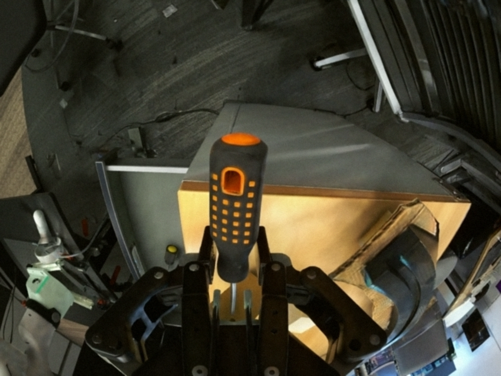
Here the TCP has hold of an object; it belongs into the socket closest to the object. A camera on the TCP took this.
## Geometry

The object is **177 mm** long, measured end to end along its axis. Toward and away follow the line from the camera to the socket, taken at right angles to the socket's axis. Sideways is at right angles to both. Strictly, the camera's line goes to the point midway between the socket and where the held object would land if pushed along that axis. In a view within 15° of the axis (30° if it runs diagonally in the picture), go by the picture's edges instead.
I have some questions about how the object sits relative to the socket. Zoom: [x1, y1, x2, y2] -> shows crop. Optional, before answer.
[190, 260, 290, 360]
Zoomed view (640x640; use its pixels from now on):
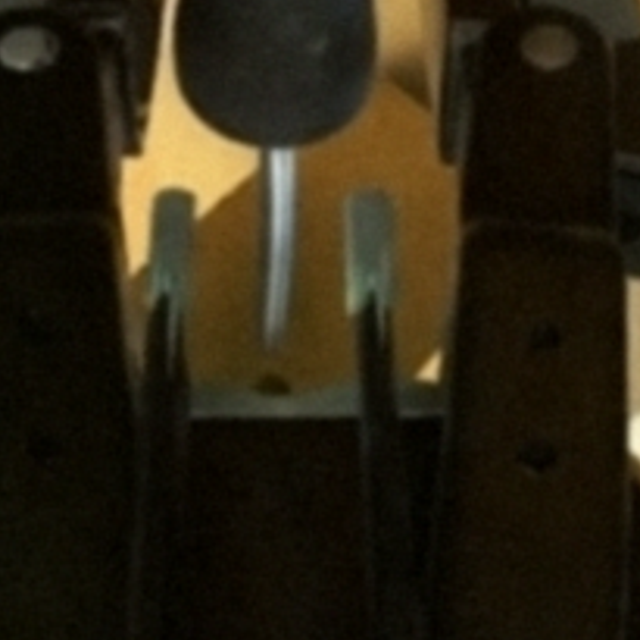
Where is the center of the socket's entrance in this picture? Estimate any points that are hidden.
x=272, y=390
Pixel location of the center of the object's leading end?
x=268, y=353
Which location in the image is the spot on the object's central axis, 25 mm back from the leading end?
x=270, y=277
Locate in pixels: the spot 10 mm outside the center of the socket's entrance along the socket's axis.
x=296, y=366
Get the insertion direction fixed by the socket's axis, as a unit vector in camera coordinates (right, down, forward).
[-0.42, 0.80, 0.43]
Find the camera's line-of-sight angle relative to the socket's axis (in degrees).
33
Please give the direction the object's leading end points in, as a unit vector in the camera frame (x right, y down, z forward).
[-0.08, 0.87, 0.48]
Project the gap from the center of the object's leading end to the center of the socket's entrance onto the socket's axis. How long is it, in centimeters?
0.21 cm
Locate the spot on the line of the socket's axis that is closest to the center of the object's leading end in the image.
x=277, y=385
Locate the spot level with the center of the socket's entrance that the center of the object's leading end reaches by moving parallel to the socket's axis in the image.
x=263, y=358
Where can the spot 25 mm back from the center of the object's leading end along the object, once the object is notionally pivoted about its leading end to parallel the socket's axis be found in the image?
x=330, y=284
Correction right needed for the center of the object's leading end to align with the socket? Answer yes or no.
yes
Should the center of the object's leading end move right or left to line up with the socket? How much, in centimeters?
0.47 cm right
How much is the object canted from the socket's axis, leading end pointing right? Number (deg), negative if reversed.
16
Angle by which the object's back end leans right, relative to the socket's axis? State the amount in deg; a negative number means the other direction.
-16
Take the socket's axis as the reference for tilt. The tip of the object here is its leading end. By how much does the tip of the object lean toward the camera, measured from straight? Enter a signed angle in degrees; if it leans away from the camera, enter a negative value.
-12°
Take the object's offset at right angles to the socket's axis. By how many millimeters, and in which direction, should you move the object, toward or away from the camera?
3.6 mm toward the camera
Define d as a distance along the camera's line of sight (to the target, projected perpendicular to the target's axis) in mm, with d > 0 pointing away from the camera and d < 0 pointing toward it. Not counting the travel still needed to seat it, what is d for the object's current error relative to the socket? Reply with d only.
3.6
